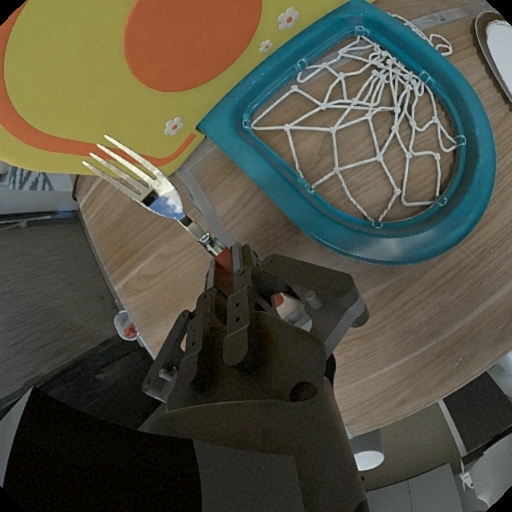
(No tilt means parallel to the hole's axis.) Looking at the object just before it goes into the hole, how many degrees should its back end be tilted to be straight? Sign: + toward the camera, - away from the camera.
-10.3°

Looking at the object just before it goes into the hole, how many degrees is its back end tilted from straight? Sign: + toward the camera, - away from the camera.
+10.3°

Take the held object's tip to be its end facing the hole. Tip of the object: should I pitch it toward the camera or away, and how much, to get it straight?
Toward, 10.3°

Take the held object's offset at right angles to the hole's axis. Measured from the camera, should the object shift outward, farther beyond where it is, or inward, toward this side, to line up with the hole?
Inward
